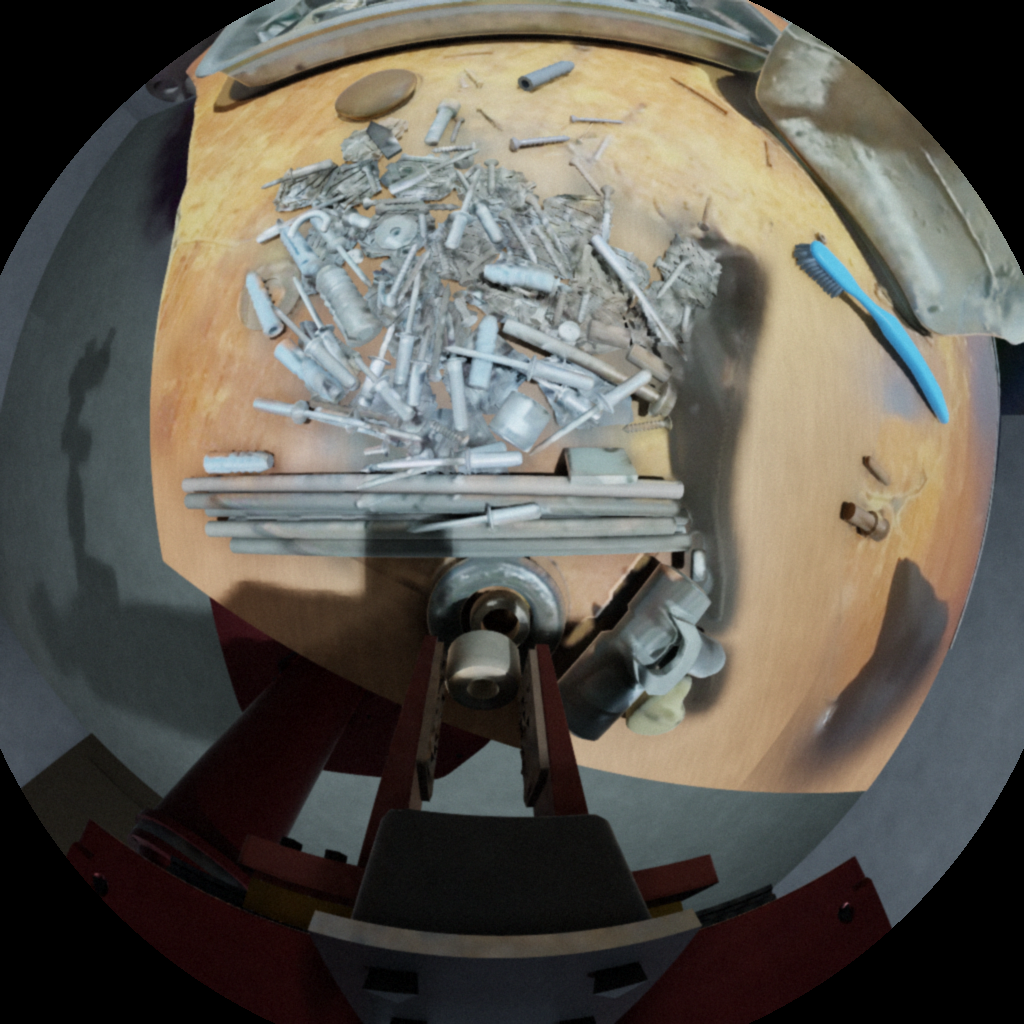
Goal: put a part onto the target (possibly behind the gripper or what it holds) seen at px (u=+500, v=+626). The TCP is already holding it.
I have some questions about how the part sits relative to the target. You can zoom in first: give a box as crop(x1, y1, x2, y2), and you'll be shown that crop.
crop(380, 550, 540, 710)
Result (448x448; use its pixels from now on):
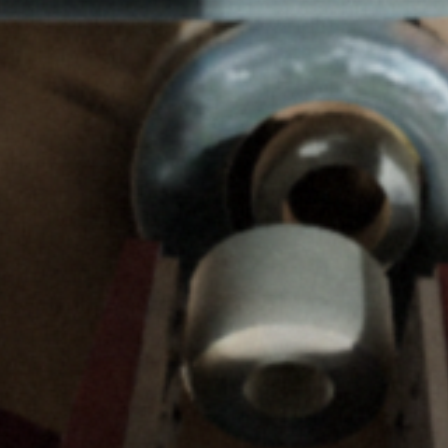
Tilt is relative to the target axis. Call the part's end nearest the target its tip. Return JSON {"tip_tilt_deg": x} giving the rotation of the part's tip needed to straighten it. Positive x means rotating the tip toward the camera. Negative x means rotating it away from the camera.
{"tip_tilt_deg": -16.7}
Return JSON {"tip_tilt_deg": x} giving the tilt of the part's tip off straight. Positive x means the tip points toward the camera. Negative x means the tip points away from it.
{"tip_tilt_deg": 16.7}
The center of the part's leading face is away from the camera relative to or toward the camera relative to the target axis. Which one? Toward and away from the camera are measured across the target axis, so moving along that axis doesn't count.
Away
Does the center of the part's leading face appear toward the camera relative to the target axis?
No
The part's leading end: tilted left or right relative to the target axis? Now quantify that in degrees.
Left, 0.2°
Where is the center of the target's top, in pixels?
(337, 213)
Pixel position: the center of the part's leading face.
(290, 298)
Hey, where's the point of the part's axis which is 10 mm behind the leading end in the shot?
(288, 362)
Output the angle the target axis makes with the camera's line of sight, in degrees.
23.1°
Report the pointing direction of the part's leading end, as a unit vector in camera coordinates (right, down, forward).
[-0.04, -0.39, 0.92]
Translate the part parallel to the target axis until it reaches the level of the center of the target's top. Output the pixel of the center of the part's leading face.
(293, 227)
